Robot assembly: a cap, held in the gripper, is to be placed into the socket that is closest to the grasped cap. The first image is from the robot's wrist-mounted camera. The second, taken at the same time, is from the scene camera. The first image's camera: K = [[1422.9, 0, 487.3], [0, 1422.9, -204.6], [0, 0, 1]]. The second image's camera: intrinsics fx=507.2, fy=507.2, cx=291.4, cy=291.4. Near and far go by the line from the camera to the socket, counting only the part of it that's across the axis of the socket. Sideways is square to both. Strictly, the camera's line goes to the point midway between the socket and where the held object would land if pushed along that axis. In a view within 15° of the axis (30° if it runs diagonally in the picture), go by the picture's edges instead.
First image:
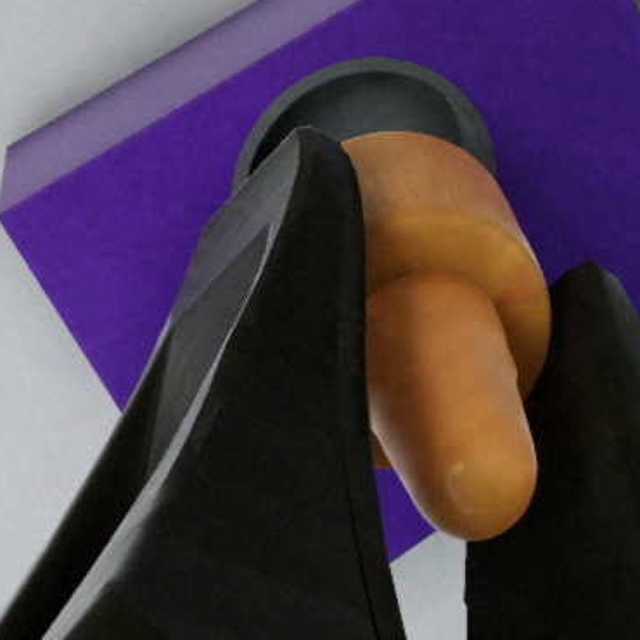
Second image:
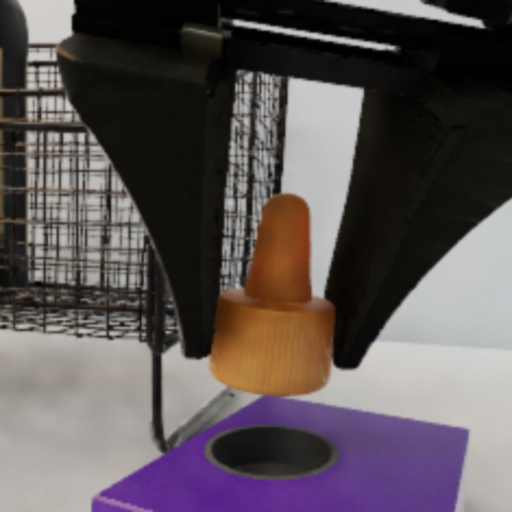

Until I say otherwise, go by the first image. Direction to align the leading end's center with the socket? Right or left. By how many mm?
right, 2.2 mm

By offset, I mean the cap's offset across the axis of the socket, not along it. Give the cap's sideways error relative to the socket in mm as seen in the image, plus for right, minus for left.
-2.2 mm

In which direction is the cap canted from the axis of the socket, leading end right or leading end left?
right

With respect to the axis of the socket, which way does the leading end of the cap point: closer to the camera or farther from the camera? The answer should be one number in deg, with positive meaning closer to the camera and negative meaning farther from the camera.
5

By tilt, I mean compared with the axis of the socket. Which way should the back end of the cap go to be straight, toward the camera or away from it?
Toward the camera, by 5°.
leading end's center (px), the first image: (382, 254)
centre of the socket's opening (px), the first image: (367, 190)
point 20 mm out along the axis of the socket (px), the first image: (400, 246)
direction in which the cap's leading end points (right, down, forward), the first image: [-0.27, -0.17, 0.95]
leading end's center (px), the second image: (269, 373)
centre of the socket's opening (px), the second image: (272, 448)
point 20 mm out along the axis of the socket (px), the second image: (275, 375)
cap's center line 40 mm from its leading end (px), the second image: (286, 218)
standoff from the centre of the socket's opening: 20.9 mm
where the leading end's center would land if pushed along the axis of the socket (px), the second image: (265, 451)
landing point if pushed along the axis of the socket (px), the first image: (350, 195)

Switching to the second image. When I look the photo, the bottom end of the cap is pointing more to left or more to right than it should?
left

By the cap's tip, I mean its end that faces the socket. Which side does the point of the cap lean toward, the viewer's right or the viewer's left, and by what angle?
The viewer's left, 4°

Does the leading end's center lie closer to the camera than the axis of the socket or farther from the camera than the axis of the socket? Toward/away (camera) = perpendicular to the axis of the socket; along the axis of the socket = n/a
closer

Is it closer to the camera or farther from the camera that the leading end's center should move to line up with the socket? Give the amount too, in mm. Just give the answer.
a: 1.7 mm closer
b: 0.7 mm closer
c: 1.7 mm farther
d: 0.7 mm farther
c
